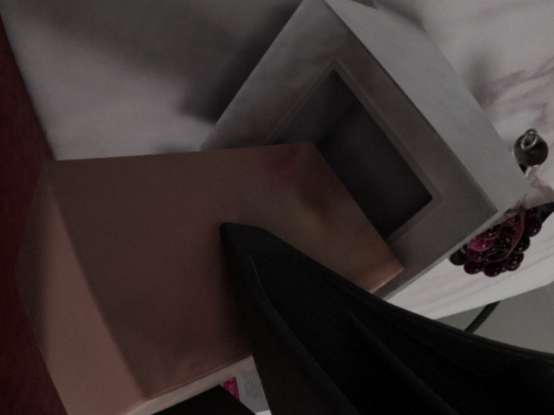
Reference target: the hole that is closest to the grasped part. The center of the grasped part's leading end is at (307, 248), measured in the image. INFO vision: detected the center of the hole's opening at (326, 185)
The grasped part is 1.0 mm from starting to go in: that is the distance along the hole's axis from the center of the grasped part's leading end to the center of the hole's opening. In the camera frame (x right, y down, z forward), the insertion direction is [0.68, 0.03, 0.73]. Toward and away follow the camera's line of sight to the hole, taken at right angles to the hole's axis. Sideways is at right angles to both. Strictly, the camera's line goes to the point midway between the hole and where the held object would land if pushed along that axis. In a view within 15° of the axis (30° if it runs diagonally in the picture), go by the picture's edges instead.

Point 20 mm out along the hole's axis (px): (289, 191)
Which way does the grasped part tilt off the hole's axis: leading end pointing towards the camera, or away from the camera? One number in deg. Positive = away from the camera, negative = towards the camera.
1
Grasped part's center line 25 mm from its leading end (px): (261, 264)
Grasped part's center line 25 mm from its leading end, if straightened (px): (260, 262)
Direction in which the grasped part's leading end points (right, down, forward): [0.66, 0.01, 0.75]
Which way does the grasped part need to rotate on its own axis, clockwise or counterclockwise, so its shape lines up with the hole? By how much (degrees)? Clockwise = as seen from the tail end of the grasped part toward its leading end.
1 degree clockwise
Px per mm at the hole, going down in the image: 2.7
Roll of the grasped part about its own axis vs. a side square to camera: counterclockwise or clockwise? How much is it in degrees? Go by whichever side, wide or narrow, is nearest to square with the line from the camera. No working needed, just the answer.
17 degrees counterclockwise
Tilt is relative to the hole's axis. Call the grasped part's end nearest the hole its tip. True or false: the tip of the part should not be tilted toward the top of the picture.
True
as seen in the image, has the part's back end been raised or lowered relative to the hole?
it's been lowered.
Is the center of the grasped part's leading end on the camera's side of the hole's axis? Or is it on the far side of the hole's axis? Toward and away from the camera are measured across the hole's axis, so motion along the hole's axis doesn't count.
Far side
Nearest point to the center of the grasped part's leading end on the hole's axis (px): (324, 185)
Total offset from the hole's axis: 26 mm
